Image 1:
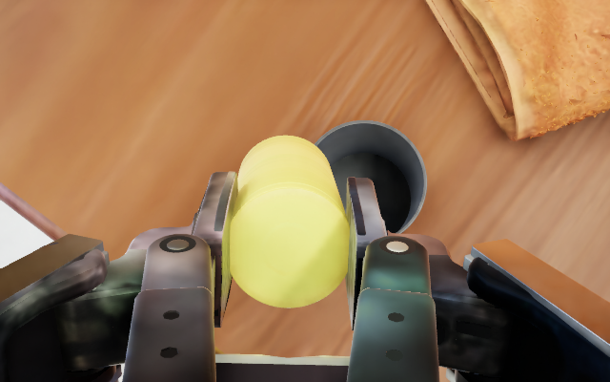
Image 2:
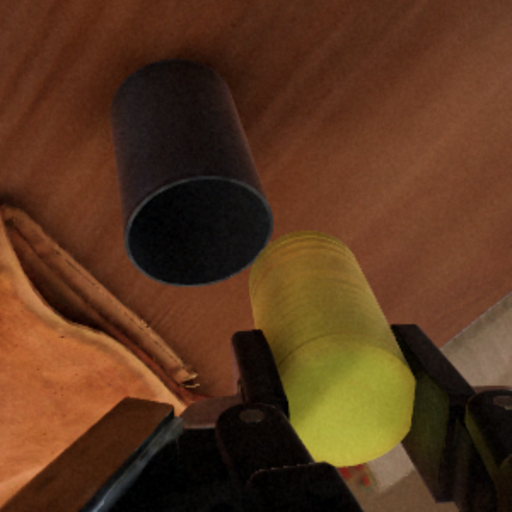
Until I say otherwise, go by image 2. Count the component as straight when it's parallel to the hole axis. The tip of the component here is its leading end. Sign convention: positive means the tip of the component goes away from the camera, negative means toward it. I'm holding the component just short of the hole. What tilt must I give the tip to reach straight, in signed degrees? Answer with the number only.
-23

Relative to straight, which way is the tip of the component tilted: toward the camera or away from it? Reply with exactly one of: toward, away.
away

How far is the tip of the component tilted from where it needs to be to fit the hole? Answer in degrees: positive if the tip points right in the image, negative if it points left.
+2°

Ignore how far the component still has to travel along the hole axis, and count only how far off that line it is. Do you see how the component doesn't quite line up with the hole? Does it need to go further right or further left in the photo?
It needs to go further left.

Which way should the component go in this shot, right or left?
It should go left.
